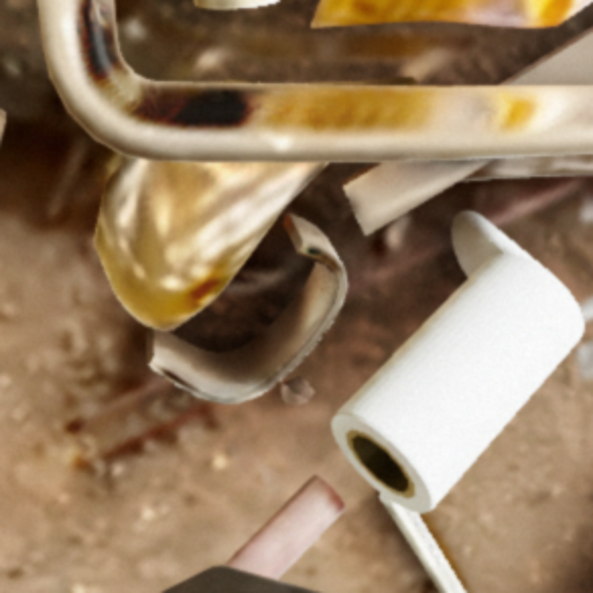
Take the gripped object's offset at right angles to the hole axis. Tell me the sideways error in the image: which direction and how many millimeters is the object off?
Left, 3.1 mm
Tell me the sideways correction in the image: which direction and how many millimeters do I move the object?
Right, 3.1 mm
